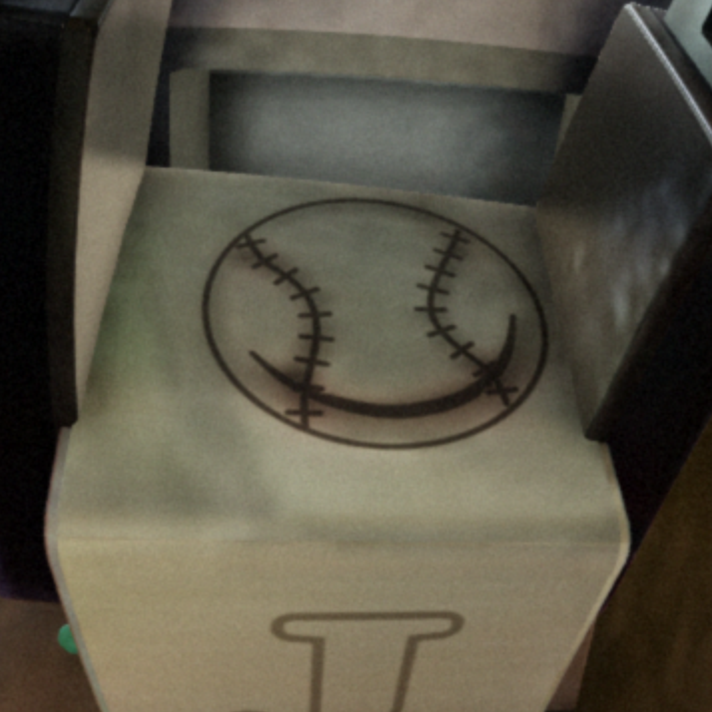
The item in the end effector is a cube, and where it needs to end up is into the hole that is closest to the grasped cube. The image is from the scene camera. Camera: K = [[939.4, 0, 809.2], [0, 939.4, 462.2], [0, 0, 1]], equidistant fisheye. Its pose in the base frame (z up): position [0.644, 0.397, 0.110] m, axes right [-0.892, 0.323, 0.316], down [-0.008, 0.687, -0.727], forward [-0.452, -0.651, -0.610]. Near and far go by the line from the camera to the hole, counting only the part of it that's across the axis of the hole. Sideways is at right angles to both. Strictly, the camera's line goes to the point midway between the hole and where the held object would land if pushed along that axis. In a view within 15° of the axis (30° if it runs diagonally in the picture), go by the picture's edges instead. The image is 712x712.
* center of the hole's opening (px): (369, 267)
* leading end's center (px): (319, 333)
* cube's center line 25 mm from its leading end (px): (327, 616)
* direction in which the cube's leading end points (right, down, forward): [-0.33, -0.78, 0.53]
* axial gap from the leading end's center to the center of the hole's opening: 5.1 mm
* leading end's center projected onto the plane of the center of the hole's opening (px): (324, 297)
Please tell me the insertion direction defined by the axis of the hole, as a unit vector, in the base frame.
[0.00, -1.00, 0.00]
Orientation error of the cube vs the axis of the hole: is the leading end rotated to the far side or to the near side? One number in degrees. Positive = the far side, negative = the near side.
-8
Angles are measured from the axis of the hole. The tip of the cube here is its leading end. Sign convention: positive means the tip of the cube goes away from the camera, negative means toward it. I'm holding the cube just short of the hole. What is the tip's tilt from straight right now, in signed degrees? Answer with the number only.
-8
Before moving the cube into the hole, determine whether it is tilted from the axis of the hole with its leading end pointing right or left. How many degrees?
left, 4°
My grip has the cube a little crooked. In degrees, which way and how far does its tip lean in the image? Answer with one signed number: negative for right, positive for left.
4°
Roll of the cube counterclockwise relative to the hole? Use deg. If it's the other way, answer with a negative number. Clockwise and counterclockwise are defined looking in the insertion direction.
-6
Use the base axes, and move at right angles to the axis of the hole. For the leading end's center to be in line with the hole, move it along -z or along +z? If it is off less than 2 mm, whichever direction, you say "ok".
+z
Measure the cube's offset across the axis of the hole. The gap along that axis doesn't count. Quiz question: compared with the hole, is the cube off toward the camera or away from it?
Away from it
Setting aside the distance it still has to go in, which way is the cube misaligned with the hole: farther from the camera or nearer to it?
Farther
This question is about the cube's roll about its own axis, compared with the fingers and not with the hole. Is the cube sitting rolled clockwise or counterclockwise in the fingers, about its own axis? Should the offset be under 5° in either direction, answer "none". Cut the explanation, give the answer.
none
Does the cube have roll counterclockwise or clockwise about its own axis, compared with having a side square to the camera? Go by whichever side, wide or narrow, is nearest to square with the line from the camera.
clockwise
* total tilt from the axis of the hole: 9°
